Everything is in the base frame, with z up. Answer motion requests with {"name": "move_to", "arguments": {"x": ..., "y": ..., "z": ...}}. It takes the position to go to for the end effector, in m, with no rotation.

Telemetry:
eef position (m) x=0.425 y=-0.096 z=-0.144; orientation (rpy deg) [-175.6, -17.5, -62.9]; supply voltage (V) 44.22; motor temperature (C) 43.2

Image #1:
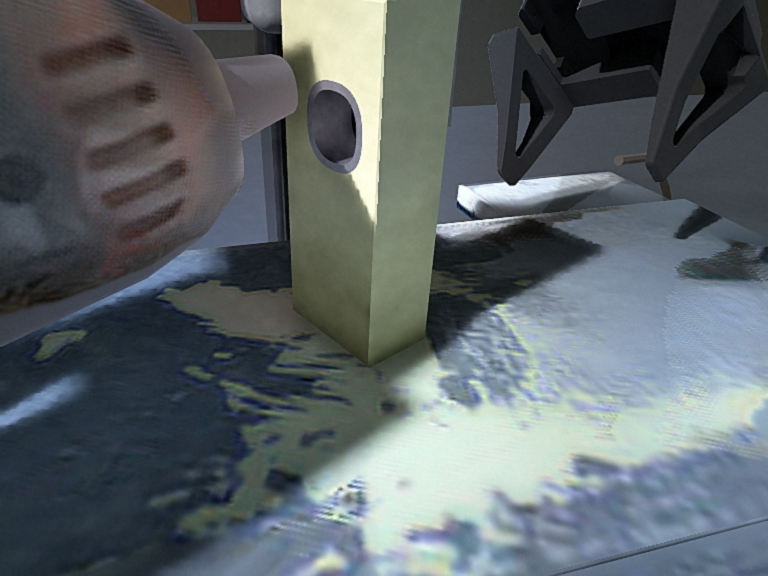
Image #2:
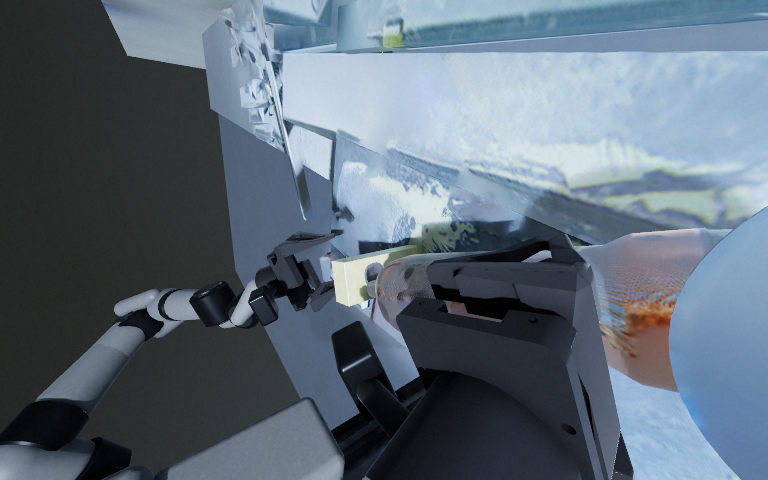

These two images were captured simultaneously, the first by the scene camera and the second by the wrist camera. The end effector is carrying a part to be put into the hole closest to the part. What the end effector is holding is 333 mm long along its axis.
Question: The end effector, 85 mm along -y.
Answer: {"name": "move_to", "arguments": {"x": 0.425, "y": -0.181, "z": -0.144}}
